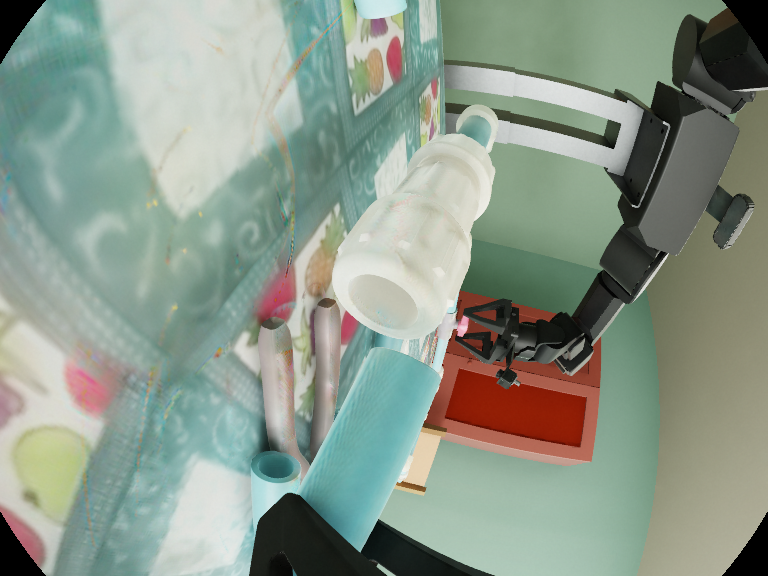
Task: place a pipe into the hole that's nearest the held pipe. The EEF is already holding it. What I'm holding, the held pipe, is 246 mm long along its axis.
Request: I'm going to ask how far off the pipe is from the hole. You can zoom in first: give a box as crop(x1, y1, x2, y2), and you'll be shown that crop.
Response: crop(200, 180, 580, 560)
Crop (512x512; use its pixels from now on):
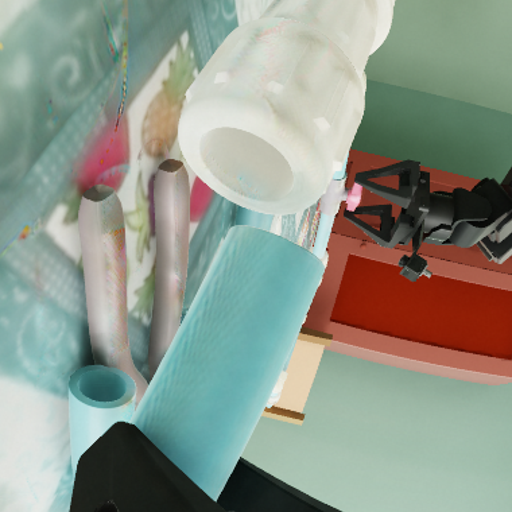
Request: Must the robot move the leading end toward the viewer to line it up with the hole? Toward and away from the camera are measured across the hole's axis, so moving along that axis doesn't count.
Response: Yes
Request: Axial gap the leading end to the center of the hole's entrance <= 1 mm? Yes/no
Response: No
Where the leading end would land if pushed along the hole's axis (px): [298, 202]
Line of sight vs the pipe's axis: 74 degrees
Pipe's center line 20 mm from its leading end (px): [236, 336]
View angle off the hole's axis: 56 degrees
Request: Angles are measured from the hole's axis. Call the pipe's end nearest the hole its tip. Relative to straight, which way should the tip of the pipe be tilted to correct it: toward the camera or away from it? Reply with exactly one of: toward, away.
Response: away
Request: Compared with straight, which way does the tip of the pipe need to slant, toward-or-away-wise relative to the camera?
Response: Away from the camera
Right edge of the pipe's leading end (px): [325, 267]
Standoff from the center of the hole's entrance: 1.2 cm
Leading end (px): [278, 246]
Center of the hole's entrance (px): [244, 167]
